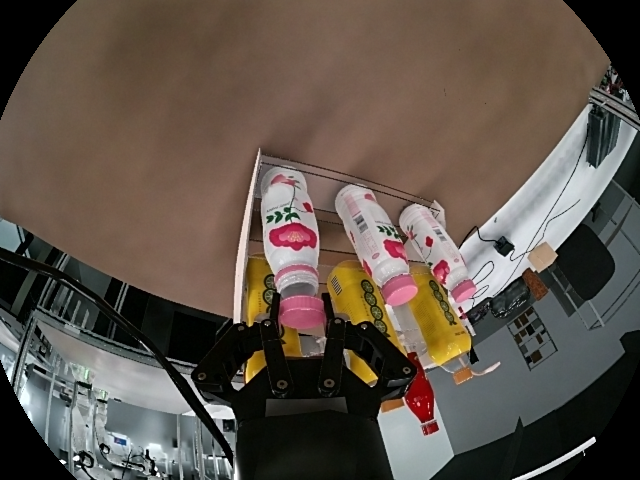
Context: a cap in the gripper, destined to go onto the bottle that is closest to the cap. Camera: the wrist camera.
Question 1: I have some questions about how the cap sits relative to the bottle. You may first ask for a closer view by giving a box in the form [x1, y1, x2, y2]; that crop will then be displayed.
[250, 240, 350, 340]
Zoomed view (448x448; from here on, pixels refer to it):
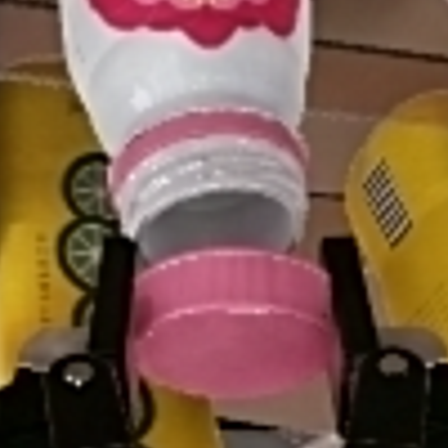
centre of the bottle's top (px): (219, 238)
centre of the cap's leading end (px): (232, 303)
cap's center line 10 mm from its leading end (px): (233, 349)
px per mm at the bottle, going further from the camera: 2.8
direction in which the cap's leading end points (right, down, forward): [-0.07, -0.70, 0.71]
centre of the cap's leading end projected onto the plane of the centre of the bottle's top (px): (223, 248)
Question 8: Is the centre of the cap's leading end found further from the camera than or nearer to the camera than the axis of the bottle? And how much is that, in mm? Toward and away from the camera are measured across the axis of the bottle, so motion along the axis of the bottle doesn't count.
3.9 mm further
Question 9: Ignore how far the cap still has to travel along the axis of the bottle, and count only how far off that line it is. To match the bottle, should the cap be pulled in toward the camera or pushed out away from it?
Pulled in
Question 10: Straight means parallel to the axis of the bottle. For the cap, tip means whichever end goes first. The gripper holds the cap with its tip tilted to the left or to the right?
The tip is tilted to the right.
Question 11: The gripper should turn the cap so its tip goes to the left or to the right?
So the tip goes to the left.
